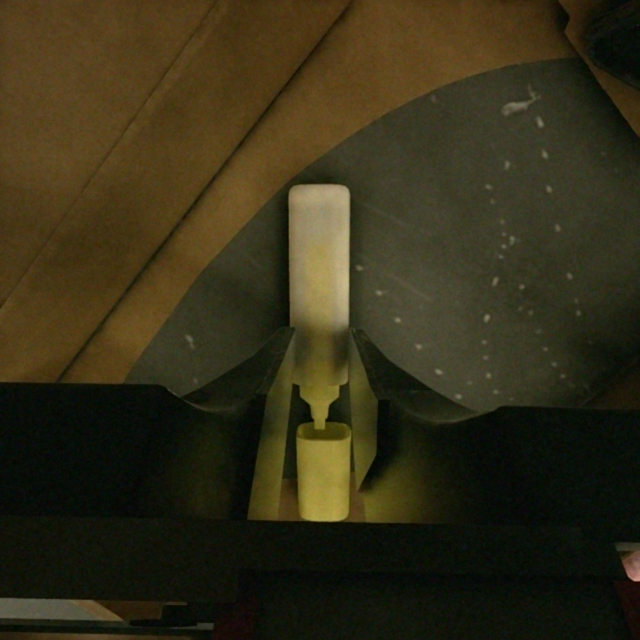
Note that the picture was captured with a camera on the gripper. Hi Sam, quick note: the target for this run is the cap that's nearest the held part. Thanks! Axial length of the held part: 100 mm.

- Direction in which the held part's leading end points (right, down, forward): [0.00, 0.98, 0.22]
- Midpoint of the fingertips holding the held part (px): x=319, y=324
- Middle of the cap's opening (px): x=323, y=431
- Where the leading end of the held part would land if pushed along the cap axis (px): x=319, y=433
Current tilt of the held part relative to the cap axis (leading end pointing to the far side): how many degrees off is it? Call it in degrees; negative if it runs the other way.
-2
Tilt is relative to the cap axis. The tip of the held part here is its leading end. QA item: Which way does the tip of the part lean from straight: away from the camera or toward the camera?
The tip leans 2° toward the camera.
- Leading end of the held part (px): x=319, y=428
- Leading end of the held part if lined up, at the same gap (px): x=323, y=426
